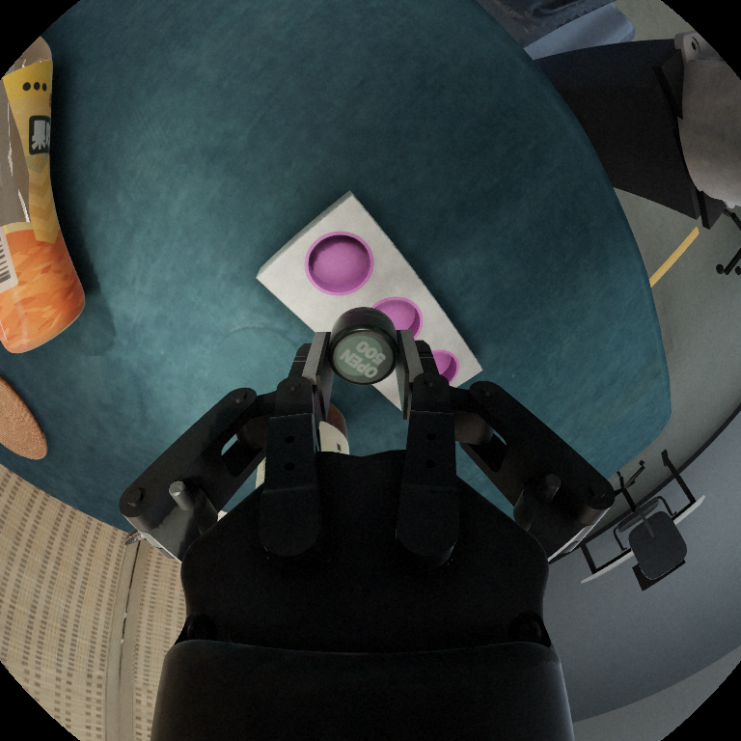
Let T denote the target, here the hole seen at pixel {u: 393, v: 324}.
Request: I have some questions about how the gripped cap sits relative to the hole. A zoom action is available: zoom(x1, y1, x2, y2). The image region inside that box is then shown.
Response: zoom(240, 210, 450, 420)
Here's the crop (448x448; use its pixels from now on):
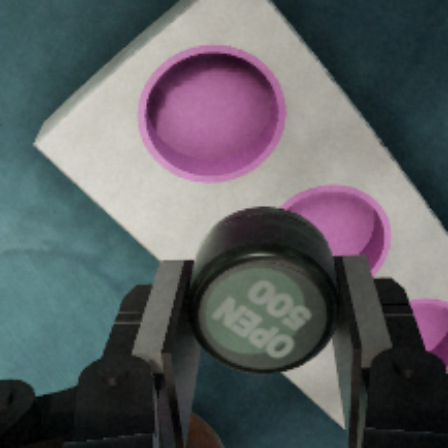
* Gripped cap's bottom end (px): (264, 269)
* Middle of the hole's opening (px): (327, 244)
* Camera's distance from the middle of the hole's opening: 19.2 cm
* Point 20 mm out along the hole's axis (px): (342, 284)
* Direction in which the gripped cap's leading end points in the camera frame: [-0.01, -0.58, 0.82]
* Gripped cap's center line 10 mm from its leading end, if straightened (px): (270, 295)
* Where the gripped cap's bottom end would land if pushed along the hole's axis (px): (247, 192)

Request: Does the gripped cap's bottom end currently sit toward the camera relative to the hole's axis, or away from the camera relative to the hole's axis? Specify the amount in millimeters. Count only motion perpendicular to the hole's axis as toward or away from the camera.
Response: 22.4 mm toward

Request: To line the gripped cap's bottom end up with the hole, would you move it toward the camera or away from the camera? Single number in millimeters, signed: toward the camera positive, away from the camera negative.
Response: -22.4

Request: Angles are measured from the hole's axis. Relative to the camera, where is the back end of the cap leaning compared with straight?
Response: Toward the camera

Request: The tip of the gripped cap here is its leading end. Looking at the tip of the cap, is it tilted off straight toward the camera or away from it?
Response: Away
